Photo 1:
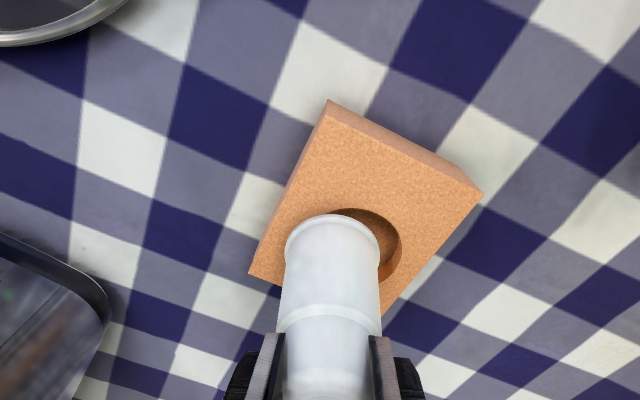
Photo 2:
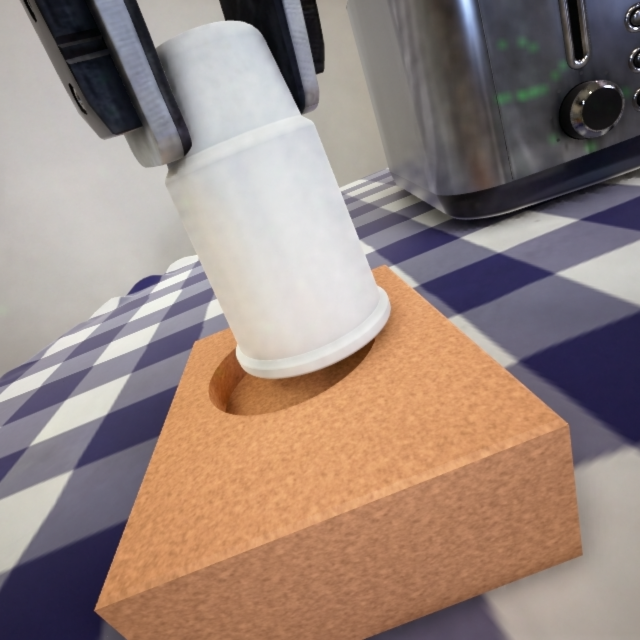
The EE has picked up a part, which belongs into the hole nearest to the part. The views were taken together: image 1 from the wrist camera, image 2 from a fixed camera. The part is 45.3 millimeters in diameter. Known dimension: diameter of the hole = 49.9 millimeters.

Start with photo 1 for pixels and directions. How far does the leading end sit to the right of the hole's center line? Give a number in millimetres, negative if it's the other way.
-9
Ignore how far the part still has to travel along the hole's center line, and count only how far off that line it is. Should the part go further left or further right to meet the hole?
right
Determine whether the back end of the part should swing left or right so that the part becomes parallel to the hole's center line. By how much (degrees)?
1 deg right
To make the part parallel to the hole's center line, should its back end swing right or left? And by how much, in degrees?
1 deg right
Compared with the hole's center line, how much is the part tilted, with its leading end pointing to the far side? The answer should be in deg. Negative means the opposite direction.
0
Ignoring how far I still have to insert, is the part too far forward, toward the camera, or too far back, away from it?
It's too far forward.
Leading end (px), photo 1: [331, 253]
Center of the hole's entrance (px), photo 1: [350, 252]
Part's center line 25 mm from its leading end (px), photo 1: [330, 291]
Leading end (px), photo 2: [313, 329]
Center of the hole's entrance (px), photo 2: [290, 351]
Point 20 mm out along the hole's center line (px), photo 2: [261, 289]
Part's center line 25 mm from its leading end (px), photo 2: [280, 249]
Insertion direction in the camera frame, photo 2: [0.35, 0.84, 0.41]
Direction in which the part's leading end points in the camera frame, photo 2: [0.35, 0.85, 0.40]
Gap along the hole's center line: 2 mm
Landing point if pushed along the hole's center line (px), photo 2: [316, 335]
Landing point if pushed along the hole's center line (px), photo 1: [332, 251]
